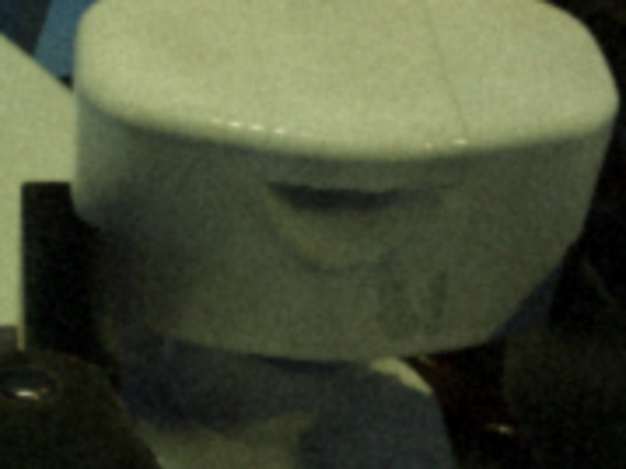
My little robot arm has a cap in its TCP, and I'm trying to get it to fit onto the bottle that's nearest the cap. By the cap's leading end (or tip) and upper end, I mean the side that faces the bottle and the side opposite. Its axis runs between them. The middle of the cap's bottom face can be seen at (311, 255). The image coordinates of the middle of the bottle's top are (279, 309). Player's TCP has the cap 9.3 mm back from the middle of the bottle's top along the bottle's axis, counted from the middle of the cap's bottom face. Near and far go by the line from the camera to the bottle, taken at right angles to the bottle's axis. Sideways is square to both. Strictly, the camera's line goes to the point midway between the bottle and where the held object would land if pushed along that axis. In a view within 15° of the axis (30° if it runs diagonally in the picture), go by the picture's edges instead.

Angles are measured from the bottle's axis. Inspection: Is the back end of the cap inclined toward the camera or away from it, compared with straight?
The back end is inclined 7° toward the camera.
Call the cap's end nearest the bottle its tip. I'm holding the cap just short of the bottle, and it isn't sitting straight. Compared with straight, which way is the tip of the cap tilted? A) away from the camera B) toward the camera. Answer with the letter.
A
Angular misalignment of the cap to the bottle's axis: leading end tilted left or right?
right
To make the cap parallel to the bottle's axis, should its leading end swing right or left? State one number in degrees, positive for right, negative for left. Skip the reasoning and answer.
-13
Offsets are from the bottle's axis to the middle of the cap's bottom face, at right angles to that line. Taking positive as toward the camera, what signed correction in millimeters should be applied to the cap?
-3 mm
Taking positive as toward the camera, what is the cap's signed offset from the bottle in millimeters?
+3 mm
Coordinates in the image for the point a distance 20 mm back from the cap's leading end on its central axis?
(339, 78)
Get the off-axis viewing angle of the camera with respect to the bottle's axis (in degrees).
56°
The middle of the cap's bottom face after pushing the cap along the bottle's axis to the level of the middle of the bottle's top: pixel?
(276, 327)
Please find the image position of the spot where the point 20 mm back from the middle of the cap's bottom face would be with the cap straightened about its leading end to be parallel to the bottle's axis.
(395, 81)
